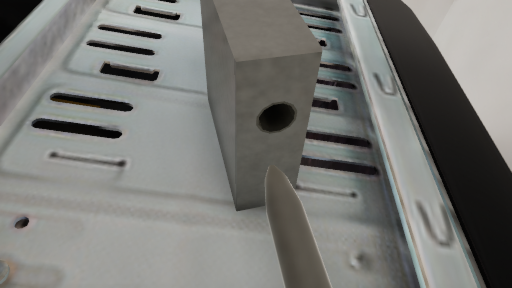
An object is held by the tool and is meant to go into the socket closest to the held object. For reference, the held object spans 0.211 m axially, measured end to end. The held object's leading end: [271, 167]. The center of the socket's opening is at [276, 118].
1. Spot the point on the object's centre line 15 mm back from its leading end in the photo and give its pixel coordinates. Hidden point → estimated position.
[294, 243]

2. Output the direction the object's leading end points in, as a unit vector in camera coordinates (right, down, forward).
[-0.16, -0.61, 0.77]

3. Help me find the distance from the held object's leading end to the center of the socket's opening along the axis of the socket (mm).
14.4 mm

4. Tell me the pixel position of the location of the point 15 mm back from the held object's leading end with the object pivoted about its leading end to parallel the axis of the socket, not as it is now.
[302, 251]

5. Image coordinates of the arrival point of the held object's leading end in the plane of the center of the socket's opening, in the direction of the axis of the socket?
[250, 109]

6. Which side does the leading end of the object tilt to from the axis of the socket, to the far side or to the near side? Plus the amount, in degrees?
far side, 10°

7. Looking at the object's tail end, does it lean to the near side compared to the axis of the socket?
yes

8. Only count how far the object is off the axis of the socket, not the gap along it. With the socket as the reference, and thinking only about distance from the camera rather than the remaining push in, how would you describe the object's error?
Closer to the camera than the target

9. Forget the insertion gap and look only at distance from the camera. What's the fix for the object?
Move it away from the camera.

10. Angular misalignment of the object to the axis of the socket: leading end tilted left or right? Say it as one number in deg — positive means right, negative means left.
2

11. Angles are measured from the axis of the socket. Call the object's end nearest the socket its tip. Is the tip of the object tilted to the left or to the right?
The tip is tilted to the right.

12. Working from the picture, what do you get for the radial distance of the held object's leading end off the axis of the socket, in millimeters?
6.4 mm
